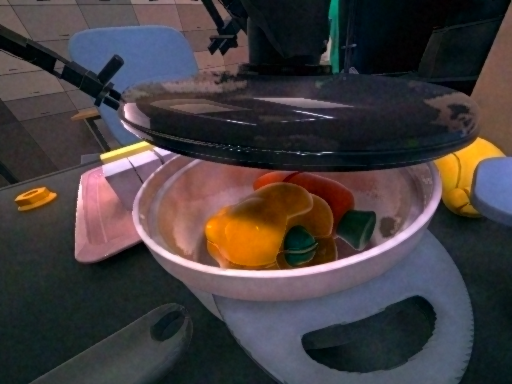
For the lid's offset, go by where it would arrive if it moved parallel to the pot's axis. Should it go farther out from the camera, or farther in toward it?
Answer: Farther in toward the camera, 4.2 mm.
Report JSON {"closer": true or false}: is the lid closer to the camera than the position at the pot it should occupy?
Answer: {"closer": false}
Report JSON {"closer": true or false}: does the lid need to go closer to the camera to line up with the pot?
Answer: {"closer": true}
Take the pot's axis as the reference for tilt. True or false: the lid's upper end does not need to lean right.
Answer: true
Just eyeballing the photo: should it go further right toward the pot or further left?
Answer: It should go further left.
